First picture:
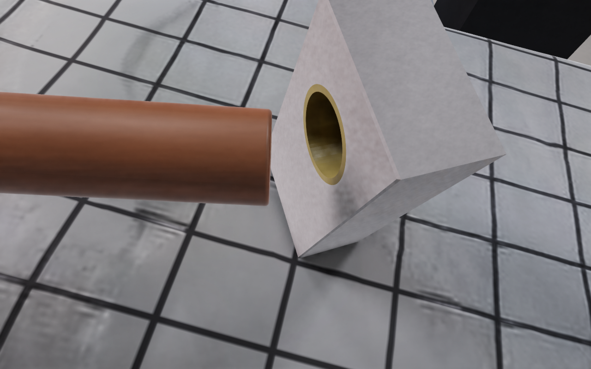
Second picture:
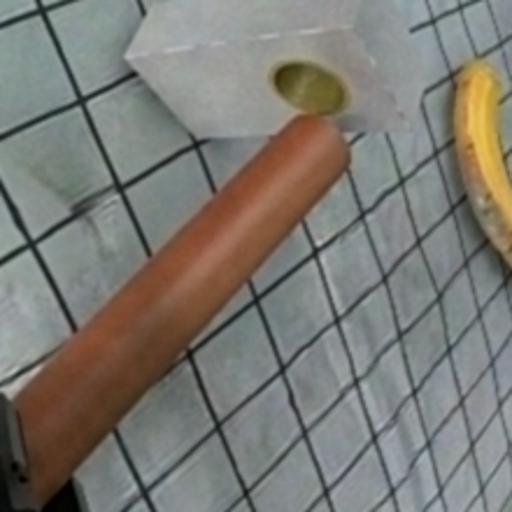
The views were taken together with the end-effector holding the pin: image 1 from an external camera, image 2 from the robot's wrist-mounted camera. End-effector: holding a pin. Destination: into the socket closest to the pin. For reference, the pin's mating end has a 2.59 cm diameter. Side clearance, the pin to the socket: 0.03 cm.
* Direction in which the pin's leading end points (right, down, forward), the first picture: [1.00, 0.05, 0.06]
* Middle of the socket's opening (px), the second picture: (308, 88)
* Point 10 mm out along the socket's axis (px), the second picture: (300, 109)
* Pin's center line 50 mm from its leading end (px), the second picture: (236, 231)
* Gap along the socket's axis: 19.8 mm
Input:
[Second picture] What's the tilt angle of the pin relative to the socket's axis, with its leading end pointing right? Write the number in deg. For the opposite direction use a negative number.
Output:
+18
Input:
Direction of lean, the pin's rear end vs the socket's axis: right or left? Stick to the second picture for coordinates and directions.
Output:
Left
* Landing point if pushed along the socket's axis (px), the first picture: (337, 144)
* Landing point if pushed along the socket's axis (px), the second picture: (336, 99)
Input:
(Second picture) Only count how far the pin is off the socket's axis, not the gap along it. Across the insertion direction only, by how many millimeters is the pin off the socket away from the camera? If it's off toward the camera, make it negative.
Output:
+0.7 mm
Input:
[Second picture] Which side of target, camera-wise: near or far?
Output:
Far.
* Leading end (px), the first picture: (271, 158)
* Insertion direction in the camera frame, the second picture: [0.37, -0.89, 0.27]
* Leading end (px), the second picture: (320, 143)
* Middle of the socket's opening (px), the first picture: (322, 135)
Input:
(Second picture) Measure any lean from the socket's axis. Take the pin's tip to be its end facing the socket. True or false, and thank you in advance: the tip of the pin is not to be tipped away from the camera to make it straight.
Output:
True
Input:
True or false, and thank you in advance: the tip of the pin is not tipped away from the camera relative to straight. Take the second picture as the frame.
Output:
False
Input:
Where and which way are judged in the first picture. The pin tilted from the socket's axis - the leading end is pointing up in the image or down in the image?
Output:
Down
